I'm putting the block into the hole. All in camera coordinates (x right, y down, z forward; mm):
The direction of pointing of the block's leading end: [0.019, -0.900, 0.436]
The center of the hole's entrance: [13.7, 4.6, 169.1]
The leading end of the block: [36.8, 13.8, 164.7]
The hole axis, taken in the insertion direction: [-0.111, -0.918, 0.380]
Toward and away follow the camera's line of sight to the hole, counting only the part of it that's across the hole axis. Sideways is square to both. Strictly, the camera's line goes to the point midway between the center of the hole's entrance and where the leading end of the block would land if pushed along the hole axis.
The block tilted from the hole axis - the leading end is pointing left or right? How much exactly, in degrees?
Right, 7 degrees
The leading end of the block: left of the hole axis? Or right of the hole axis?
Right
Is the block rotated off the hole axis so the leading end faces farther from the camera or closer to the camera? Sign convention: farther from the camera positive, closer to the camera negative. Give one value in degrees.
5
